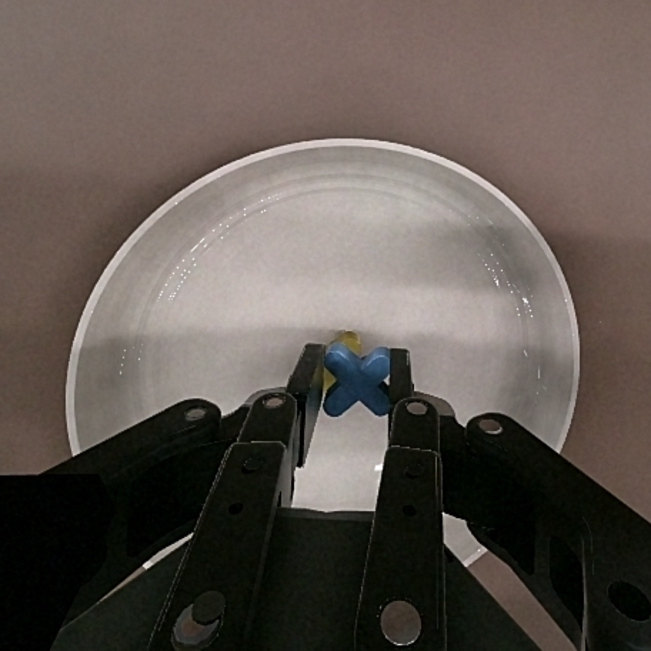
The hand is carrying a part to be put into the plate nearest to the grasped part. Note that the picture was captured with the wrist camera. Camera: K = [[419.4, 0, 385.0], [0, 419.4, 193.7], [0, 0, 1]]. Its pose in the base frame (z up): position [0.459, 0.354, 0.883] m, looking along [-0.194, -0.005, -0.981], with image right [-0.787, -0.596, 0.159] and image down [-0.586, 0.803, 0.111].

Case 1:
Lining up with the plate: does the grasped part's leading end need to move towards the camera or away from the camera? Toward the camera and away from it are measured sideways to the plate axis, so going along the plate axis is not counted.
away
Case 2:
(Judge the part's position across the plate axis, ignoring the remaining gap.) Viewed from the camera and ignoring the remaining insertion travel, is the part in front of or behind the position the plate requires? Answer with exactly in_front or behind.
in_front
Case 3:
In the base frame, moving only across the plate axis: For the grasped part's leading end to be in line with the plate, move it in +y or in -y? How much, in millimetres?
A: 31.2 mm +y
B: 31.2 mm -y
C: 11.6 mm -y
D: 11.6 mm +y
D
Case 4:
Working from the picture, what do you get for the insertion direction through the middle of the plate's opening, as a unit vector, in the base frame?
[0.00, 0.00, -1.00]
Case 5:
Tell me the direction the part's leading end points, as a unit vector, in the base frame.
[-0.16, -0.08, -0.98]
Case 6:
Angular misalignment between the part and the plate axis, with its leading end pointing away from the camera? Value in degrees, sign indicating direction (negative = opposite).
3
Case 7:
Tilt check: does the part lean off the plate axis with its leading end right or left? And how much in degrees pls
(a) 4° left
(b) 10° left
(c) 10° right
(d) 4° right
c
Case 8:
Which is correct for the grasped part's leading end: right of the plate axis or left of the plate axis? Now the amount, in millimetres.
5.3 mm right
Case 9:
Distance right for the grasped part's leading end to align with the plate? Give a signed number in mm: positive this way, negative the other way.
-5.3
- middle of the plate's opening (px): (348, 392)
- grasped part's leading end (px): (359, 374)
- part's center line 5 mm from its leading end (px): (358, 381)
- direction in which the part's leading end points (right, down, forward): [0.02, -0.08, 1.00]
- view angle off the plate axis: 32°
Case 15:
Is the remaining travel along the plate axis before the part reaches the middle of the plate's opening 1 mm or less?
no
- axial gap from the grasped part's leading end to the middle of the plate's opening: 7.5 mm
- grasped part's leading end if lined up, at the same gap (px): (350, 404)
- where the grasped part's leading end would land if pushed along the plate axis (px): (357, 363)
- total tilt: 10°
